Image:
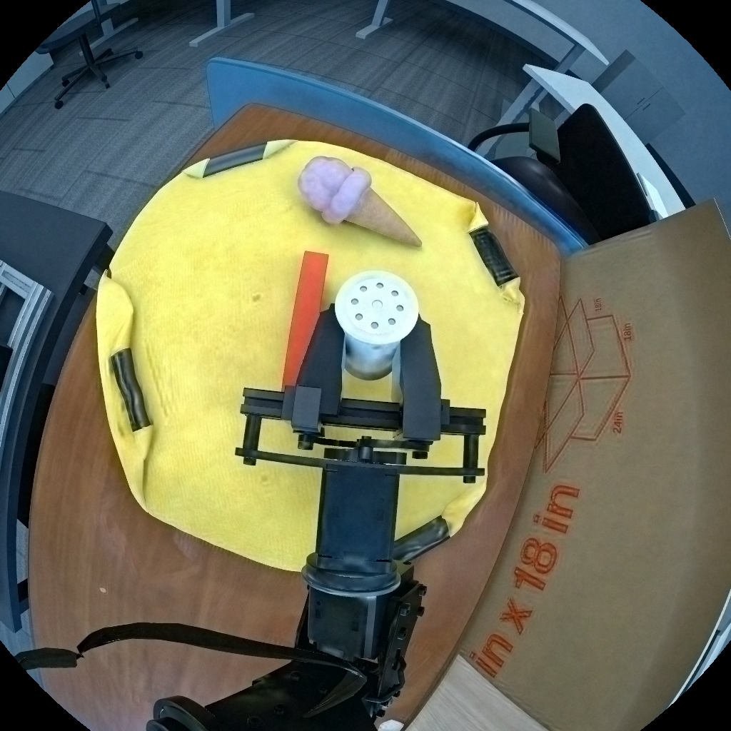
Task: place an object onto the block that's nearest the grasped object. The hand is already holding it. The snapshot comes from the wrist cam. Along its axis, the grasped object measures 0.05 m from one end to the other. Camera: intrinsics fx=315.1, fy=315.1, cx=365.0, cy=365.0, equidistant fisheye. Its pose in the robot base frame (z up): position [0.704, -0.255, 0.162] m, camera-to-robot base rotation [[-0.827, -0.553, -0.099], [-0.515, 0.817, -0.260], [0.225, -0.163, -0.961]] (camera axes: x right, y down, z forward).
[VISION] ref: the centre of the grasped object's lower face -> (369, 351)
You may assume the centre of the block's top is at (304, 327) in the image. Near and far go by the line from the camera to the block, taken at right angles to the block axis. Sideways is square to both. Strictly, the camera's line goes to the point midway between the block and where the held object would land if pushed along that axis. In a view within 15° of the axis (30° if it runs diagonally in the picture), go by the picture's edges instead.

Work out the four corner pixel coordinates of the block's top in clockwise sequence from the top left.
(304, 249), (329, 253), (306, 418), (277, 414)

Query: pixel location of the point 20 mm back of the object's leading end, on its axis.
(371, 336)

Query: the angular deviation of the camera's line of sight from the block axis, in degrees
16

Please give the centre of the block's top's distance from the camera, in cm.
15.7 cm

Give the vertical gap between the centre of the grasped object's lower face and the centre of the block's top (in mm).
3.3

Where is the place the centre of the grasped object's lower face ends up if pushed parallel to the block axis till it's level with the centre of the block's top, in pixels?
(367, 353)

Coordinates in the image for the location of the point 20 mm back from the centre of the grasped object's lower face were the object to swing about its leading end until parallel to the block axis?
(380, 342)

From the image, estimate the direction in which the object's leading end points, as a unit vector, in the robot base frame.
[-0.22, 0.01, -0.98]

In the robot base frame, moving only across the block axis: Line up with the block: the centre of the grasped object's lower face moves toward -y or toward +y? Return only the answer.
+y

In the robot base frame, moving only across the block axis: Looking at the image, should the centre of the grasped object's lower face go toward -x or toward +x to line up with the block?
+x

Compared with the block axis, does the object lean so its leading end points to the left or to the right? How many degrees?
12° right

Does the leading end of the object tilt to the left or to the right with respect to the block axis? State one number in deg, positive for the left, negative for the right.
-12

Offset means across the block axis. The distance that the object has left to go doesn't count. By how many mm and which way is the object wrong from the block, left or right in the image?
33.9 mm right

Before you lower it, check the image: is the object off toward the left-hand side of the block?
No

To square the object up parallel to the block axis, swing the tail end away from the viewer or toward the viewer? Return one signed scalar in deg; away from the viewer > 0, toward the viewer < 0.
-2

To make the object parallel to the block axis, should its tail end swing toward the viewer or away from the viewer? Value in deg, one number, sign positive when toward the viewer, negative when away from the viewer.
2
